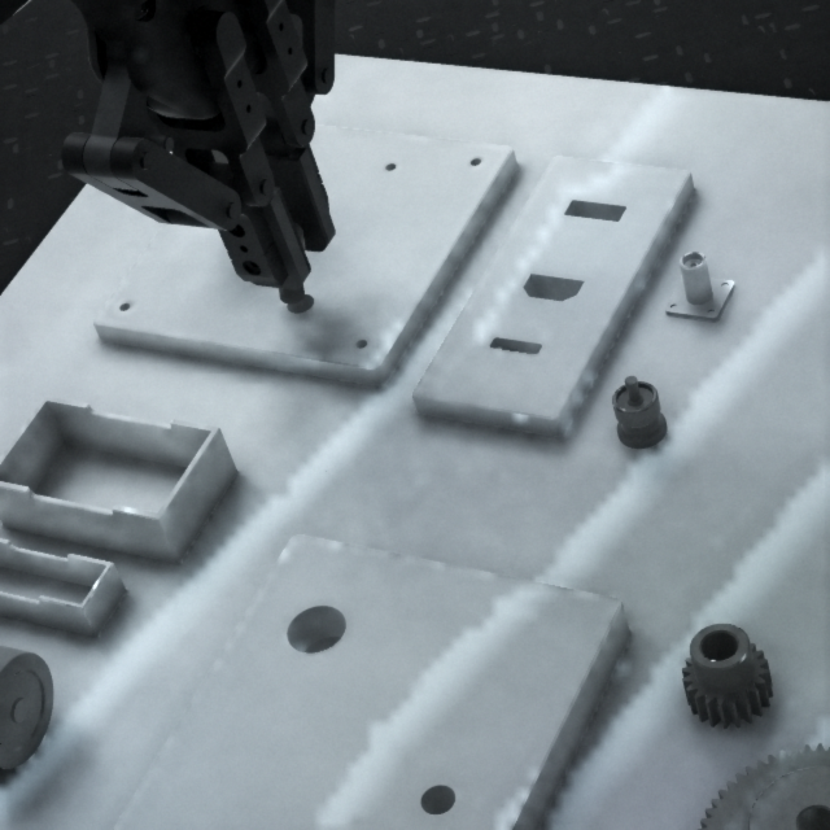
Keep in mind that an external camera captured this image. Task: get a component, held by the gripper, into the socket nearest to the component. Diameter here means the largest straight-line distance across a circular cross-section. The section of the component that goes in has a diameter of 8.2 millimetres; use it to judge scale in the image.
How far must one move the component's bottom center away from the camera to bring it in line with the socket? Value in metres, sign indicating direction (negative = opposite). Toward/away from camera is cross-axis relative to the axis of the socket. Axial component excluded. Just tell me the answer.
-0.001
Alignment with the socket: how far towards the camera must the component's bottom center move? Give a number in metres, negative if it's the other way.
0.001
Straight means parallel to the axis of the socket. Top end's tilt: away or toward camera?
toward
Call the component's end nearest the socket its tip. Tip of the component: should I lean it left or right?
Right.
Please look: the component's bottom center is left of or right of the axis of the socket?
Left
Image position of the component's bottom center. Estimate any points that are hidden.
(292, 295)
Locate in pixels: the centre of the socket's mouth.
(300, 303)
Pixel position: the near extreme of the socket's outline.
(303, 311)
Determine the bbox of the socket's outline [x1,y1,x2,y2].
[287, 294, 313, 312]
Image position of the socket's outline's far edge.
(297, 295)
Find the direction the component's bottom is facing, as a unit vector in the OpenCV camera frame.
[0.07, 0.66, 0.75]
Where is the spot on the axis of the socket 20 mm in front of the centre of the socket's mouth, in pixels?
(284, 257)
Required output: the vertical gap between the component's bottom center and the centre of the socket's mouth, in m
0.003
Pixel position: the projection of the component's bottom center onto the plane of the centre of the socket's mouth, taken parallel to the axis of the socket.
(295, 303)
